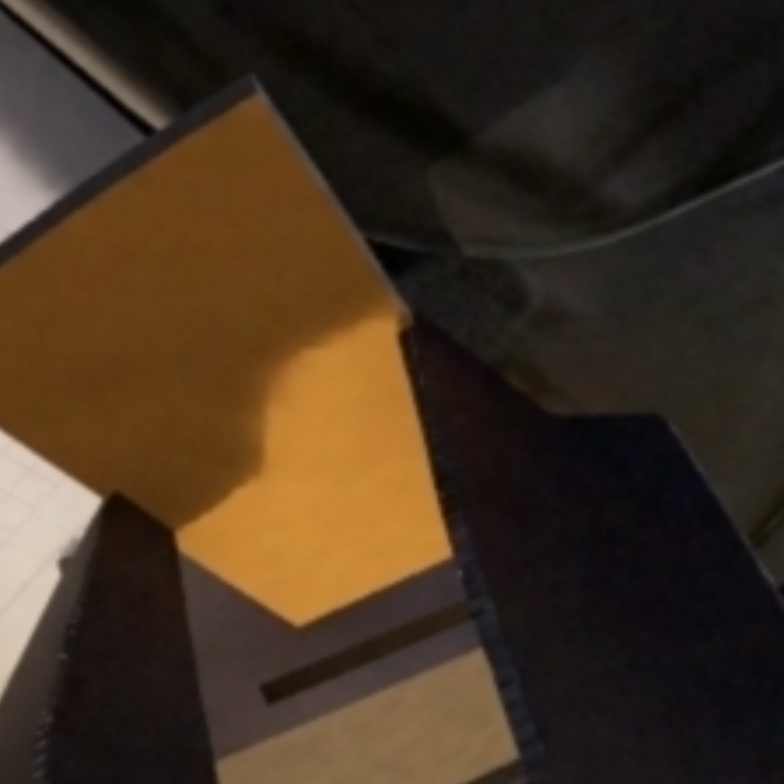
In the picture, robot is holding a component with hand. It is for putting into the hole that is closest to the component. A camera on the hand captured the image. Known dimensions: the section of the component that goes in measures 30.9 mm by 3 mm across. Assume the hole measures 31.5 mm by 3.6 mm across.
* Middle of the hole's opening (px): [372, 649]
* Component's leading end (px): [412, 565]
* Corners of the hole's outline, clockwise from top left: [257, 685], [470, 596], [483, 614], [267, 706]
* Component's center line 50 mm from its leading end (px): [154, 307]
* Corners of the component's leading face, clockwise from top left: [298, 609], [526, 497], [535, 518], [303, 630]
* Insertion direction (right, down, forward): [0.02, 0.65, 0.76]
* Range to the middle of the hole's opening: 12.5 cm
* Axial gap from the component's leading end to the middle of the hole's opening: 18.5 mm
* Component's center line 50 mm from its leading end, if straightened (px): [400, 154]
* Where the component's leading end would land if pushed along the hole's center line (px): [415, 659]

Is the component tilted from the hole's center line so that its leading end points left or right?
Right

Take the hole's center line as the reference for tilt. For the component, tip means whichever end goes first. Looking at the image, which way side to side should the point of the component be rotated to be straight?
Left

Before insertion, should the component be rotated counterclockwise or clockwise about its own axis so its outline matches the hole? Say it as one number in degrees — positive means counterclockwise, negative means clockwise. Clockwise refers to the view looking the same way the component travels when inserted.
13

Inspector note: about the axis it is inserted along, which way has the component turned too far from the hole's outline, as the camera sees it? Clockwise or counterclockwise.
clockwise

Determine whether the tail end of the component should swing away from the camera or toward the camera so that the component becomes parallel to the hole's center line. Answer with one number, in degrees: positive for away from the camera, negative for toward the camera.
15

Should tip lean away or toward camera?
toward

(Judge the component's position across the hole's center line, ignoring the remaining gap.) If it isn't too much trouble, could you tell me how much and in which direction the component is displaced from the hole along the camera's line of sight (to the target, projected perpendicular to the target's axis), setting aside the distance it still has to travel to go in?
2.0 mm toward the camera

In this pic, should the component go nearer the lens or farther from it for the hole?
Farther
